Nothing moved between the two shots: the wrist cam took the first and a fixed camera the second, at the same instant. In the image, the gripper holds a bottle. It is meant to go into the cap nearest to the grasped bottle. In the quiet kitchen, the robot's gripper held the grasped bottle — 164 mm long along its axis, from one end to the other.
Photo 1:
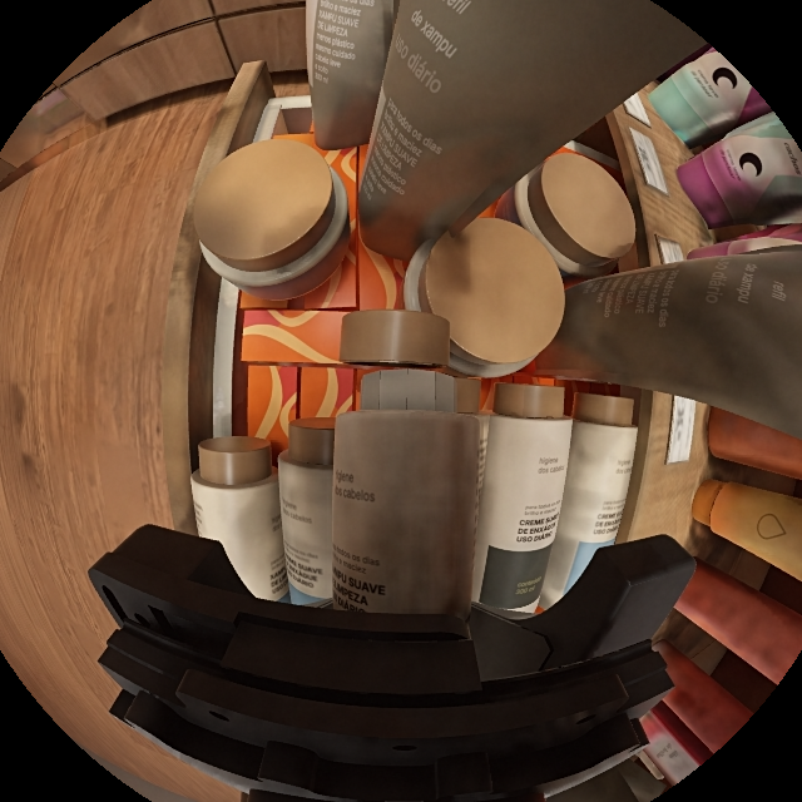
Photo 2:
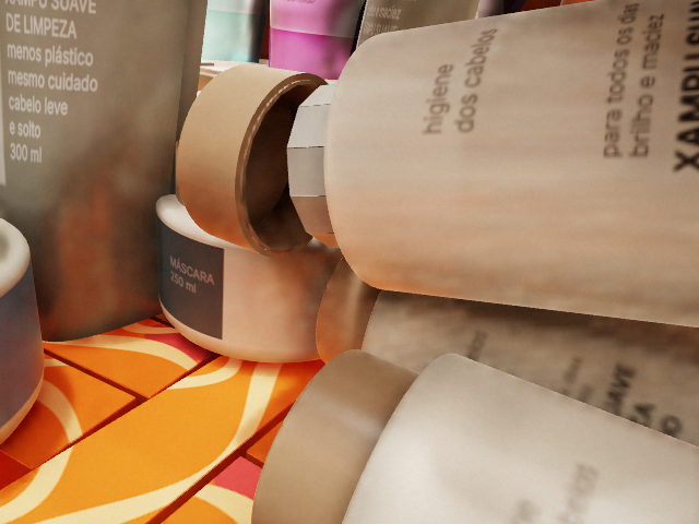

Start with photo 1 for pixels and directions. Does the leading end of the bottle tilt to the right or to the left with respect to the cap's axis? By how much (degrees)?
1° left

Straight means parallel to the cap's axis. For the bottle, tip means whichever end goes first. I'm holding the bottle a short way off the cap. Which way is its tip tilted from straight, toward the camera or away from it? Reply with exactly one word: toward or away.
away
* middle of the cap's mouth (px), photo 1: (394, 365)
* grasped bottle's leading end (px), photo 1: (408, 381)
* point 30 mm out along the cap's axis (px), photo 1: (390, 436)
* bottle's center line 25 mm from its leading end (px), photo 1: (407, 441)
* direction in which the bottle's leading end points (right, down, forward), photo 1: [0.03, -0.99, 0.16]
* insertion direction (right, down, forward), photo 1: [0.05, -1.00, -0.06]
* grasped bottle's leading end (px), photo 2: (335, 167)
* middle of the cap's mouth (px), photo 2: (300, 170)
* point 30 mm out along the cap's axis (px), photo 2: (409, 198)
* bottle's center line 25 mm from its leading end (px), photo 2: (427, 166)
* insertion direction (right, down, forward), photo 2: [-0.85, -0.29, 0.44]
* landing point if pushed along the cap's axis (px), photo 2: (314, 162)
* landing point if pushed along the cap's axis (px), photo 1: (409, 365)
